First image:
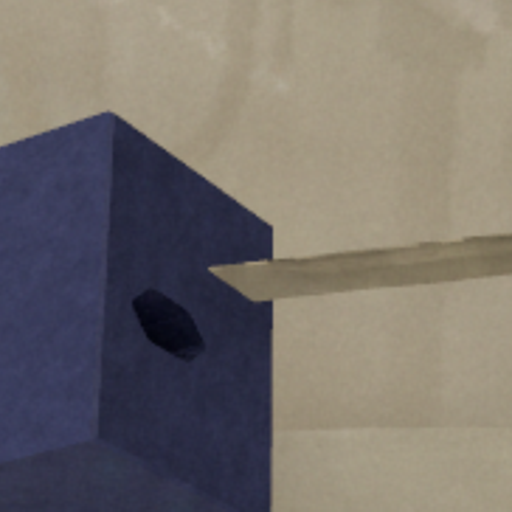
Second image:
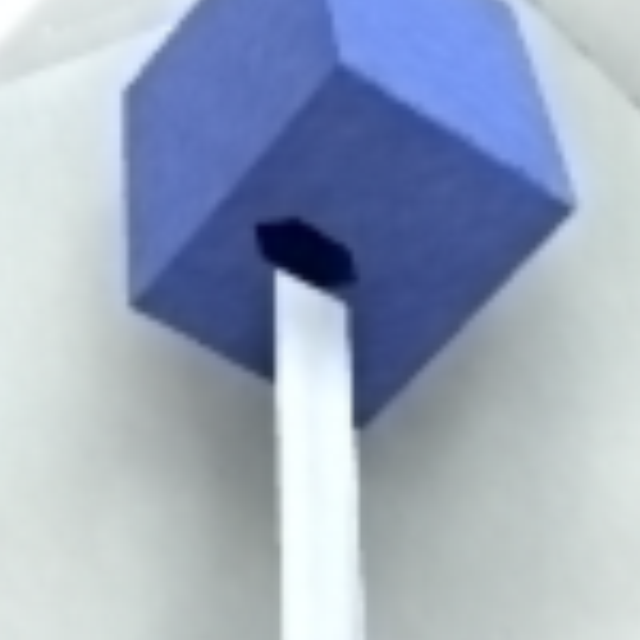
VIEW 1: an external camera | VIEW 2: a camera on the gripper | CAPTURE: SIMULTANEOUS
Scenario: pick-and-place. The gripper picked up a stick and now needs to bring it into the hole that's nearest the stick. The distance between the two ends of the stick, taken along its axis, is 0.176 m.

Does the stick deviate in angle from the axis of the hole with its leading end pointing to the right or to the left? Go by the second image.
Right
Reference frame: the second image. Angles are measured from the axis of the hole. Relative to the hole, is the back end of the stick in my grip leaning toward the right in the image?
No
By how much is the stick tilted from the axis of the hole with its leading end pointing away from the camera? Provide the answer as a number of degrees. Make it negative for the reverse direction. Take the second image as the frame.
-7
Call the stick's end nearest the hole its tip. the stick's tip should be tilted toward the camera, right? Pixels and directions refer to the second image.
no
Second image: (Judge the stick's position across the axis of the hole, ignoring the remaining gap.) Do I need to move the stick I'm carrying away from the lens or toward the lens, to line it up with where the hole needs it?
I need to move it away from the lens.
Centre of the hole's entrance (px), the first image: (169, 325)
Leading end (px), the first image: (231, 285)
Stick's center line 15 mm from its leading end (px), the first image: (365, 270)
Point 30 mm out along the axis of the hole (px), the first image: (433, 252)
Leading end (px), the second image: (310, 287)
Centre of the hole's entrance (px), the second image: (306, 254)
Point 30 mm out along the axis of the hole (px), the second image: (335, 457)
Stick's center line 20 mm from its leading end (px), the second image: (316, 448)
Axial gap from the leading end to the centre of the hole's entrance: 8.4 mm
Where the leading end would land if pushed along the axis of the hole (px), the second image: (303, 235)
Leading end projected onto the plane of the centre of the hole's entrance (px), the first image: (160, 305)
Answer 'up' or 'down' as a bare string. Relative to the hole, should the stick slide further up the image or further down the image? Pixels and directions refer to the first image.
down
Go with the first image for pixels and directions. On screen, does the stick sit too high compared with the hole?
Yes
